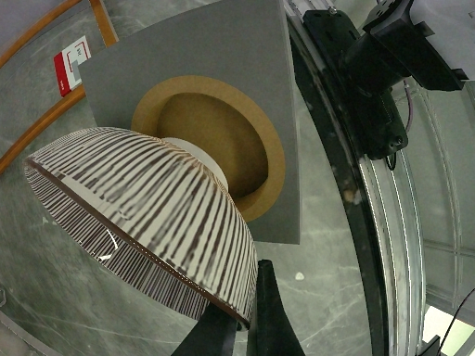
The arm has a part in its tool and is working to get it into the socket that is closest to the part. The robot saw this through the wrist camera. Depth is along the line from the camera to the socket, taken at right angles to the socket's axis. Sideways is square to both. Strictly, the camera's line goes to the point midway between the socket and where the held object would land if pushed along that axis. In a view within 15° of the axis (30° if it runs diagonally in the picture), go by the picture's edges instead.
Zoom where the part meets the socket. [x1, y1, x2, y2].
[60, 10, 350, 300]
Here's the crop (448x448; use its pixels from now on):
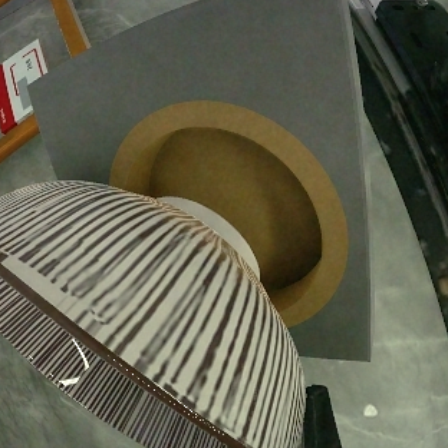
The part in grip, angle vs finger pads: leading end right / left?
Right
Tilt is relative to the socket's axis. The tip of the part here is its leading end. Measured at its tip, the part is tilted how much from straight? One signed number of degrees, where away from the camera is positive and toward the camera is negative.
-10°
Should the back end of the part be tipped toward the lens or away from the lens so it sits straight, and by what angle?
Toward the lens, 10°
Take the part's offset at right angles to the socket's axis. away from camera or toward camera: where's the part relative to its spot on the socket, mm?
away from camera, 7.6 mm
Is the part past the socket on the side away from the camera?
Yes
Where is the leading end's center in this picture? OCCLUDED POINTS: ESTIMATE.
[195, 255]
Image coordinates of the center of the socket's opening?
[212, 235]
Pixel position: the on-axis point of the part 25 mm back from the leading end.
[156, 307]
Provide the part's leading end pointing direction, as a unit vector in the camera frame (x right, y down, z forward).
[0.37, -0.66, 0.66]
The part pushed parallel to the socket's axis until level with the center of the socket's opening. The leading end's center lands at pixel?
[202, 247]
